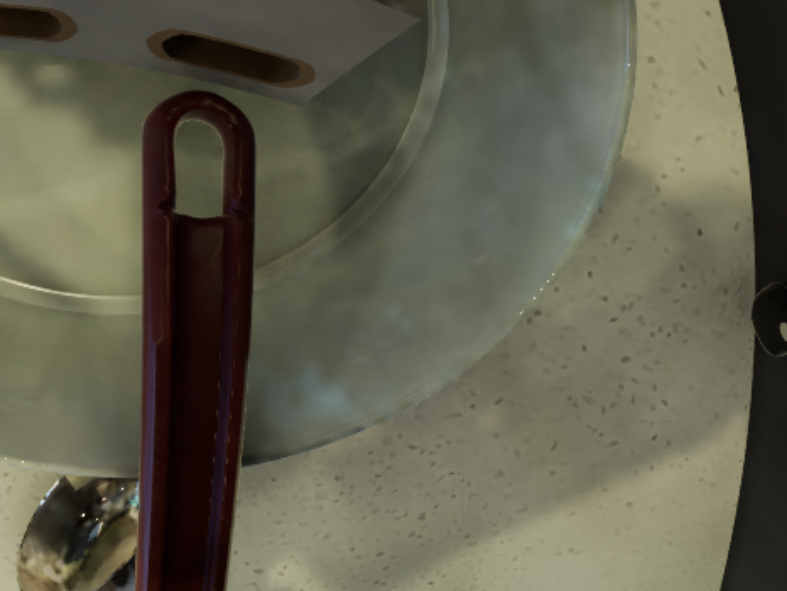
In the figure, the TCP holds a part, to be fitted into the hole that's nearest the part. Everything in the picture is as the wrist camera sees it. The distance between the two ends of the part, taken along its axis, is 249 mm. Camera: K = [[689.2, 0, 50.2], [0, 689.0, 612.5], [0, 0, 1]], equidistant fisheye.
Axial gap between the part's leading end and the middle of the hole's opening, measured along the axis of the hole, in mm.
3.0 mm
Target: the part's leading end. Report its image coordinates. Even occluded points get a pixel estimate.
(198, 91)
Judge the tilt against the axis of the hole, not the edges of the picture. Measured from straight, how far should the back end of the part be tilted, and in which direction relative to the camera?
3°, toward the camera
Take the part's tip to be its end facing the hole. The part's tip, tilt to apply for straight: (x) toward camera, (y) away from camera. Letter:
y
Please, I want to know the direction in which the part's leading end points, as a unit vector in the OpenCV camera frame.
[0.00, -0.90, -0.43]
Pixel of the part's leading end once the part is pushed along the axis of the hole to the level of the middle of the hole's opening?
(201, 77)
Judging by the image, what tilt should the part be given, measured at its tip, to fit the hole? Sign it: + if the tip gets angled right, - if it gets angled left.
8°
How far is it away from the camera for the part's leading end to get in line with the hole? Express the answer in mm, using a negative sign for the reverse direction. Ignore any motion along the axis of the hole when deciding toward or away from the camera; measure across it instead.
-11.0
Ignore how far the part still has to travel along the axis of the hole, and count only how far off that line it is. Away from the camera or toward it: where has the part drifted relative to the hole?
Away from it
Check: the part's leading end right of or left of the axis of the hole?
Left
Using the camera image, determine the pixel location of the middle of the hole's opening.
(231, 58)
